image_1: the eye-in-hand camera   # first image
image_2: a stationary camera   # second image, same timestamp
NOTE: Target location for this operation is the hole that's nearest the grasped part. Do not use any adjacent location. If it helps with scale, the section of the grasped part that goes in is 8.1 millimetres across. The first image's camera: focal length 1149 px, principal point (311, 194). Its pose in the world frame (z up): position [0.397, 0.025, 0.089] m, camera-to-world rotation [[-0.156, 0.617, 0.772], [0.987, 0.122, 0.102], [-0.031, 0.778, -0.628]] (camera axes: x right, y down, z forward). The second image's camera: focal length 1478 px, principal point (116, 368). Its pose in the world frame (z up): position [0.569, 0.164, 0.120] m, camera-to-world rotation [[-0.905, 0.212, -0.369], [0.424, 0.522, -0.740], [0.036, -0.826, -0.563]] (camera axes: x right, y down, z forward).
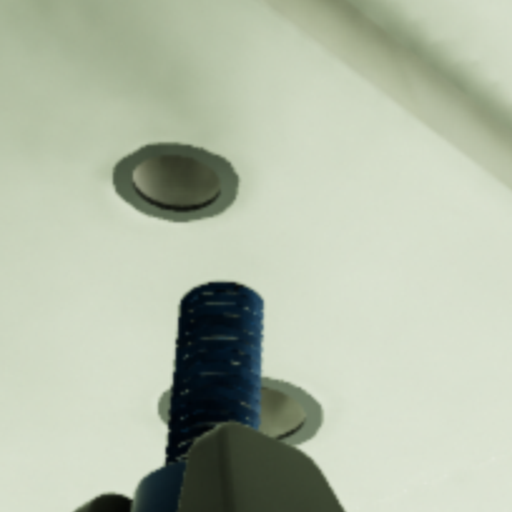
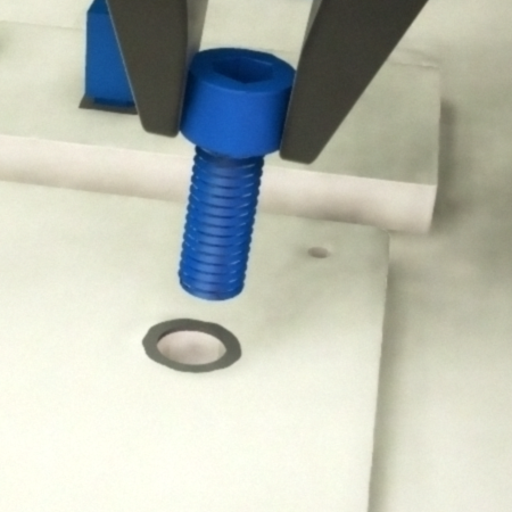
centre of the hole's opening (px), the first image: (176, 184)
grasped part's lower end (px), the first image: (221, 303)
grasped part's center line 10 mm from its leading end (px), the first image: (216, 392)
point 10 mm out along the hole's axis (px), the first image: (165, 263)
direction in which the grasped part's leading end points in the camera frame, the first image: [0.00, -0.75, 0.66]
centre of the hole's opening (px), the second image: (191, 345)
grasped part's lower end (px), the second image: (210, 283)
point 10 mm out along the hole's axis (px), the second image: (196, 279)
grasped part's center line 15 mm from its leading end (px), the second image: (227, 172)
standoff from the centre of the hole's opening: 13 mm
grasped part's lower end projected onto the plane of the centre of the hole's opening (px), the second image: (203, 370)
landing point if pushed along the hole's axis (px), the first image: (231, 199)
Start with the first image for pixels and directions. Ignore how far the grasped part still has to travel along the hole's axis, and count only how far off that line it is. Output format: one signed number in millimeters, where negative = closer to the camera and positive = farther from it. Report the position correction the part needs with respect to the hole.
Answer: -1
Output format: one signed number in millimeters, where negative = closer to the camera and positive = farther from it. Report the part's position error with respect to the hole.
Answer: 1
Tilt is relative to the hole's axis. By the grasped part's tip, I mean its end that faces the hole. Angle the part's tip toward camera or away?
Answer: toward
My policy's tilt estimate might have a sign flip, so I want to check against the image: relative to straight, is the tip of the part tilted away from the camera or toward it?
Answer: The tip is tilted away from the camera.
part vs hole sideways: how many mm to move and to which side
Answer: 6 mm, left
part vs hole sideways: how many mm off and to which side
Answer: 6 mm, right
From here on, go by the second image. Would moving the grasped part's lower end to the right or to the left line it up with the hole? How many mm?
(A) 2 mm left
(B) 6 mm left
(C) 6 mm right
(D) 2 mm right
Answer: A
